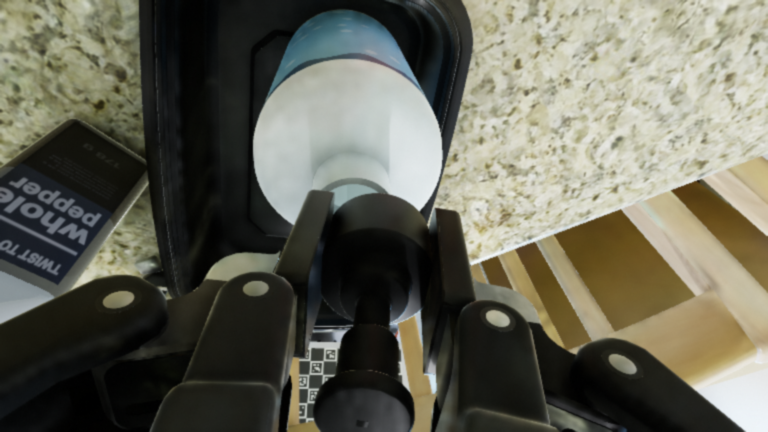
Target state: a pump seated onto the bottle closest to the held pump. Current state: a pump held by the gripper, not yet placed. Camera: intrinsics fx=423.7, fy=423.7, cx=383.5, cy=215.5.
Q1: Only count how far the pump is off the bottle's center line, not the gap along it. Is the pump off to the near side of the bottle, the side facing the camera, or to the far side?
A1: far

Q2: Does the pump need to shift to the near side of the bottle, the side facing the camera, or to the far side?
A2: near

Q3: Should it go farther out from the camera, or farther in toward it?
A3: Farther in toward the camera, 2.4 mm.

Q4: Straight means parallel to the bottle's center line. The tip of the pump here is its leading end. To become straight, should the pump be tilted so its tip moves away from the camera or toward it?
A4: It should be tilted so its tip moves toward the camera.

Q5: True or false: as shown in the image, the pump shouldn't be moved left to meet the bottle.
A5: False

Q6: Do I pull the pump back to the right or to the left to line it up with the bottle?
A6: left

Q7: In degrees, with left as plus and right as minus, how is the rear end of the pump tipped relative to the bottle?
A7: +7°

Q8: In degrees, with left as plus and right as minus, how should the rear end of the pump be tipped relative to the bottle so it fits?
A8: -7°

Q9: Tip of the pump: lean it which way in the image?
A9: Left
